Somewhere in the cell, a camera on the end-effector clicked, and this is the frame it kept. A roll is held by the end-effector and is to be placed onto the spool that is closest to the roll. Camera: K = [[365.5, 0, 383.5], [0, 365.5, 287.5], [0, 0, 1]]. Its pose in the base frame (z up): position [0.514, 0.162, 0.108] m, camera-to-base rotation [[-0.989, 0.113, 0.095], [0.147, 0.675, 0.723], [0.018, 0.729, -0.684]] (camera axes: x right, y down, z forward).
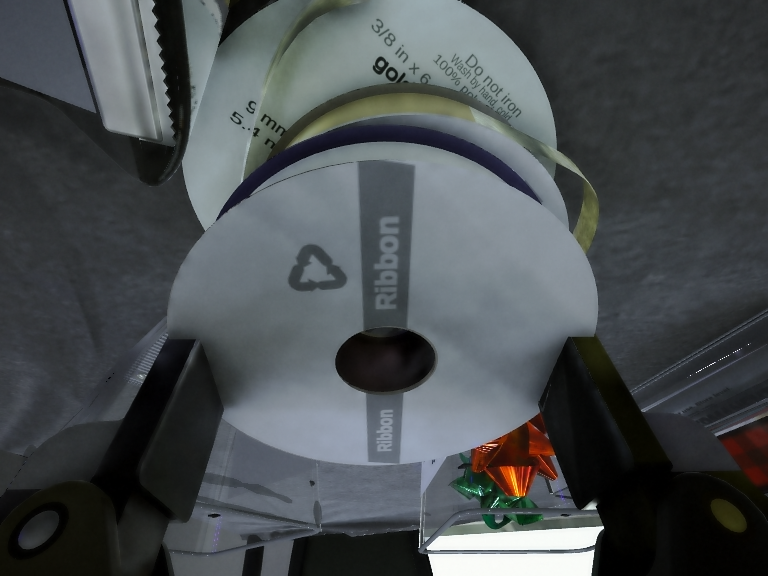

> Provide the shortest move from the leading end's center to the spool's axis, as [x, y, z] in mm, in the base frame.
[-5.2, 0.4, 0.0]
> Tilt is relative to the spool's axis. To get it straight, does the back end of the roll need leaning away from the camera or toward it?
Away from the camera
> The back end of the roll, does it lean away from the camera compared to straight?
No
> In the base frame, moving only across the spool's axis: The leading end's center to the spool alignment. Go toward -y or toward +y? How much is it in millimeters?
0.4 mm +y
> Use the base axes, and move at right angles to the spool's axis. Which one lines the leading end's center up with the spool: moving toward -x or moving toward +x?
-x
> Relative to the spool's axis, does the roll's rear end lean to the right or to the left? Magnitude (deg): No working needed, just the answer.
2° right
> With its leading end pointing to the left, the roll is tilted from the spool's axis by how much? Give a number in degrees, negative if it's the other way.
2
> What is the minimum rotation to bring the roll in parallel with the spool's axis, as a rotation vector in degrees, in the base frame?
[-9, 3, 0]
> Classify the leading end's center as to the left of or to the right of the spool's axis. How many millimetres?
5.2 mm left
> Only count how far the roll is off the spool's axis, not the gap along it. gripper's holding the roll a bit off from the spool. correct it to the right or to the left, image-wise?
to the right
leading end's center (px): (383, 303)
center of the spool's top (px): (402, 276)
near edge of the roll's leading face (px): (369, 124)
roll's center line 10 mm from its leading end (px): (384, 331)
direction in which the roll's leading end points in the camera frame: [-0.04, -0.61, 0.79]
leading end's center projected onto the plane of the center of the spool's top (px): (382, 277)
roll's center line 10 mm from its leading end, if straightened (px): (384, 336)
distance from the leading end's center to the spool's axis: 5.2 mm
